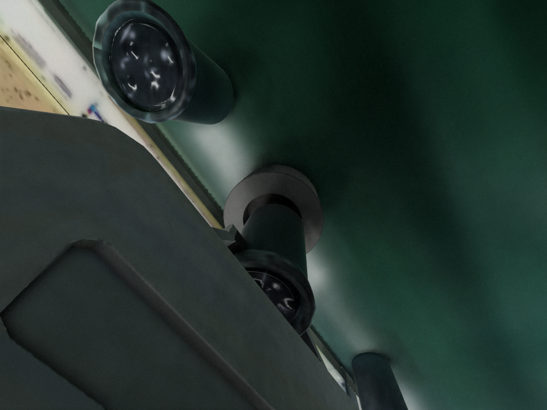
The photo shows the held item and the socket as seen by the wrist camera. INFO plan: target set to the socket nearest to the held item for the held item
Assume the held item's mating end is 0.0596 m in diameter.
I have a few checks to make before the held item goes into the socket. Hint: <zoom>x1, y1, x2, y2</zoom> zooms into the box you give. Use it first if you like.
<zoom>180, 150, 340, 310</zoom>
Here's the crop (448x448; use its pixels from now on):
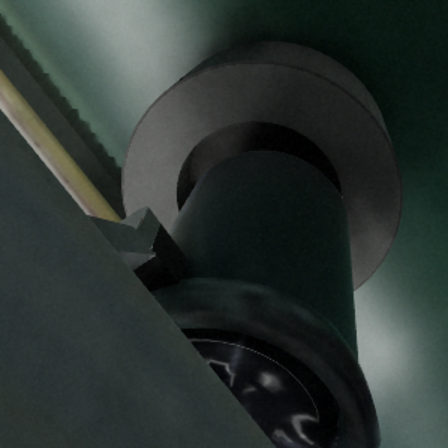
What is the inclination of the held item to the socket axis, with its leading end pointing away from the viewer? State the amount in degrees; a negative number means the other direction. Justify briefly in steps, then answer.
If it were straight, the held item would be seen about 28° from end-on
It's seen about 28° from end-on
Its rear end leans 28 - 28 = 0°
Answer: 0
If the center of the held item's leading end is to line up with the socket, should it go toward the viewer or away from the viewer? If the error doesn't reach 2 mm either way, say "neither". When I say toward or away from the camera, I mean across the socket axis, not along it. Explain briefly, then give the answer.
Leading end at [267, 222], socket at [258, 201]
Gap along the axis ≈ 4.4 mm
Pushed straight in, it lands at [268, 217]
Its miss has a component of 13.2 px away from the viewer
Scale that way ≈ 2.39 px/mm
Offset = 13.2 / 2.39 = 5.5 mm
Answer: Toward
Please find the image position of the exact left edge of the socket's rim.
[177, 180]
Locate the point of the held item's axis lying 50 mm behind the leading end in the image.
[247, 303]
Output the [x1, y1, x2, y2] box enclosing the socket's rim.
[176, 121, 342, 272]
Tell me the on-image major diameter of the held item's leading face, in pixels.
157 px
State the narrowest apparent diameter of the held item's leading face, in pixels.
139 px
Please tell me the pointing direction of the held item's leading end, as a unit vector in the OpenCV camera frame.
[0.12, -0.34, 0.93]
